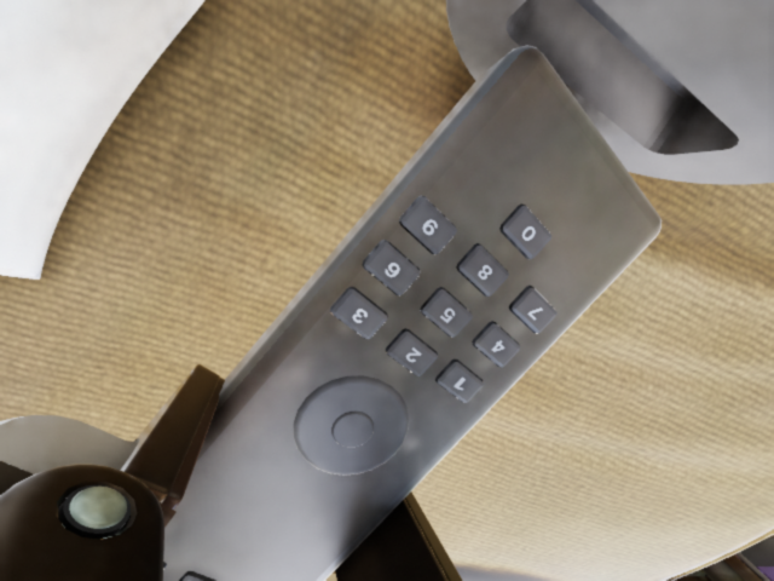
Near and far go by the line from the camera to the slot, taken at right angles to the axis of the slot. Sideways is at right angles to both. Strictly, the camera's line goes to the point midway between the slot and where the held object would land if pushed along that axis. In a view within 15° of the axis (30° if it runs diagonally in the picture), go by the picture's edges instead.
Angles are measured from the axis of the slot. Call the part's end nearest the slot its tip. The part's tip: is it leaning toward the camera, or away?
away
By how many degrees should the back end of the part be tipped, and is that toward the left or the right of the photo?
10°, toward the right.
